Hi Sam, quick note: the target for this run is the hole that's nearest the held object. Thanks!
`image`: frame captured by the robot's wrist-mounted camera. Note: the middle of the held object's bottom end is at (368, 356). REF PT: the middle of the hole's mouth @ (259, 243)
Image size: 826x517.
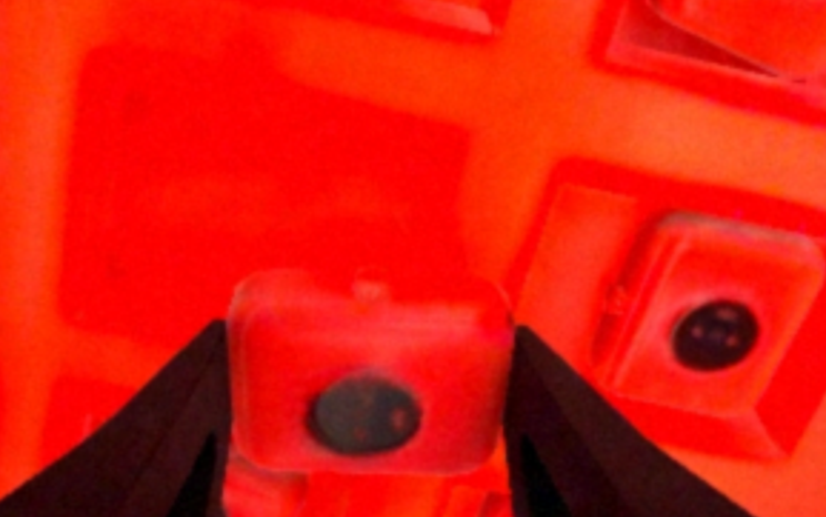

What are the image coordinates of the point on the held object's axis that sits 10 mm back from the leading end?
(368, 408)
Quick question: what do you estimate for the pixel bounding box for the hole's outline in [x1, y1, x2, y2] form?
[73, 78, 465, 384]
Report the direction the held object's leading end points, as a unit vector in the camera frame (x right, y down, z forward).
[0.00, -0.42, 0.91]
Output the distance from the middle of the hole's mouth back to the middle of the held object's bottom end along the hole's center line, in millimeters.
18.2 mm
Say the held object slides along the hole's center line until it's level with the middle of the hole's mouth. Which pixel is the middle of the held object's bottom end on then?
(371, 287)
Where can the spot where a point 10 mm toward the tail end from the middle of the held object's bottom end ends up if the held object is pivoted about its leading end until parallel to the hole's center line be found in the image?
(366, 404)
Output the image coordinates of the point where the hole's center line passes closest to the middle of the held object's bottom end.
(238, 307)
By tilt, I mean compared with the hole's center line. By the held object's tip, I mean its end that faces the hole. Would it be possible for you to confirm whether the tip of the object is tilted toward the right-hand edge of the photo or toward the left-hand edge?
It is tilted toward the left-hand edge.
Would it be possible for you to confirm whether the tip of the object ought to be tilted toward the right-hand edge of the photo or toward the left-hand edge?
It ought to be tilted toward the right-hand edge.
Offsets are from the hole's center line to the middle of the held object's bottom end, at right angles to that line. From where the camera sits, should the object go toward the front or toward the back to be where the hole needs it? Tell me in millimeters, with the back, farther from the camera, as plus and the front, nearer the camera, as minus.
-5.0 mm
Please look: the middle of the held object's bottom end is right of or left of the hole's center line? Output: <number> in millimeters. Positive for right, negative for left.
+20.9
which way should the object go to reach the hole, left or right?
left
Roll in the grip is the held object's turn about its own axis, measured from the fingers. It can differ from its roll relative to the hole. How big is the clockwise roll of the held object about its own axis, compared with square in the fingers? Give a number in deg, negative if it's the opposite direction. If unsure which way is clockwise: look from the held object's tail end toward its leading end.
+1
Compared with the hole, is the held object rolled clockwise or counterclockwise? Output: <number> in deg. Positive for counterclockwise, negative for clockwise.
+11
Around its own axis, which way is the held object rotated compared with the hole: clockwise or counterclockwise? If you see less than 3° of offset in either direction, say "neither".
counterclockwise
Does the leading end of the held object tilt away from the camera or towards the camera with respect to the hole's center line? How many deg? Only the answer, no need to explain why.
towards, 4°
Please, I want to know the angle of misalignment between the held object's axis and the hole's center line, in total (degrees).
5°
